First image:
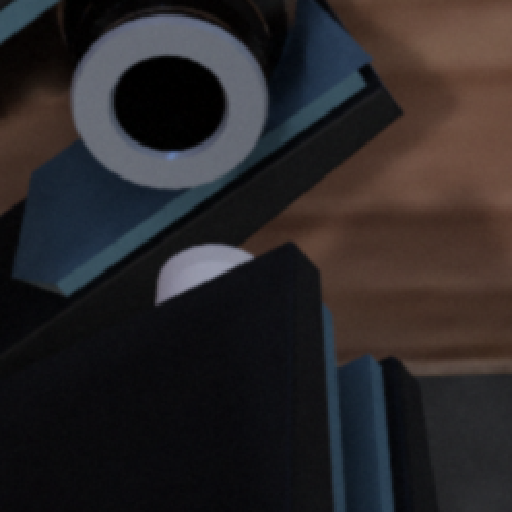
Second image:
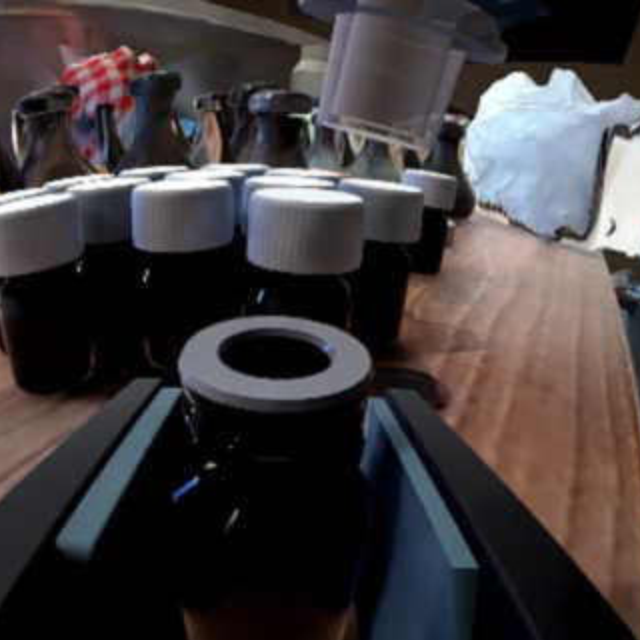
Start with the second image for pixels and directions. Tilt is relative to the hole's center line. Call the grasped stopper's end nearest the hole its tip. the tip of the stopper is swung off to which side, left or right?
left
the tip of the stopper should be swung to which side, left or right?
right
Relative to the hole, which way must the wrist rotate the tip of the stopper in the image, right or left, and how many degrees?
Right, 8 degrees
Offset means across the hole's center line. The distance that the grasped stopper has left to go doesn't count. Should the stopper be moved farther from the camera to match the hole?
No
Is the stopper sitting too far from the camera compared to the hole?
Yes
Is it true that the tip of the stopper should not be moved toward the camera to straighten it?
No
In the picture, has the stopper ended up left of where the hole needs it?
No
